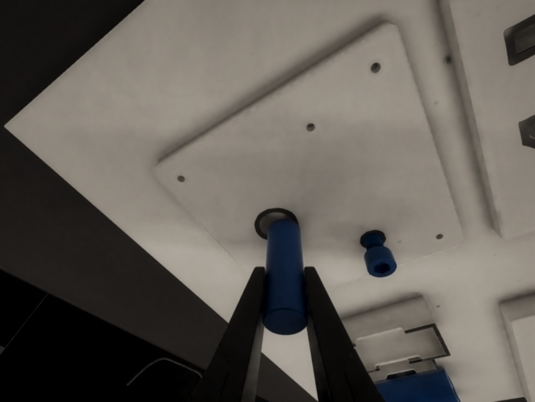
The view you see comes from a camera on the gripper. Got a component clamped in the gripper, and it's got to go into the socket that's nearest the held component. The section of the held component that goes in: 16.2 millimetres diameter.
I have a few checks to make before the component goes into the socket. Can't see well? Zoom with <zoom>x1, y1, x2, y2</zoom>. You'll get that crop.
<zoom>220, 180, 370, 330</zoom>
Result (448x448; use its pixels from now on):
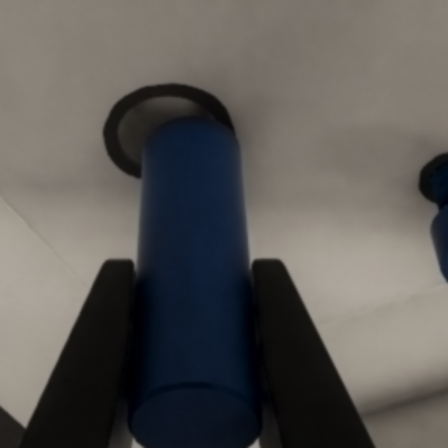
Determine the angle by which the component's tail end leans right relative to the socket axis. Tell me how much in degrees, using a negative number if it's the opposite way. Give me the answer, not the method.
0
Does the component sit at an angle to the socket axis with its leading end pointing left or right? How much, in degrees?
0°
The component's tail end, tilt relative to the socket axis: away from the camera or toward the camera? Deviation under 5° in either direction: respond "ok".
ok
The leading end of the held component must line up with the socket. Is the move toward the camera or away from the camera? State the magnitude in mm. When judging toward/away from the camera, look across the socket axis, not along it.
1.5 mm toward
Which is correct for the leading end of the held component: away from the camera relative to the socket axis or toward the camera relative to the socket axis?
away
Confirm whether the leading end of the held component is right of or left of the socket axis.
right
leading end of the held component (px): (191, 152)
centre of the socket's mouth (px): (168, 137)
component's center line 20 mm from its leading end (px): (192, 241)
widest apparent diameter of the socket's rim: 103 px
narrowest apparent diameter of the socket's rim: 79 px
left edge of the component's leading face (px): (142, 151)
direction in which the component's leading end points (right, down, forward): [0.04, -0.56, 0.82]
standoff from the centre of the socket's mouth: 1.9 mm
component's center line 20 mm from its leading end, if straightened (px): (191, 242)
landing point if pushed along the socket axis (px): (191, 144)
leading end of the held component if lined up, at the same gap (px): (168, 145)
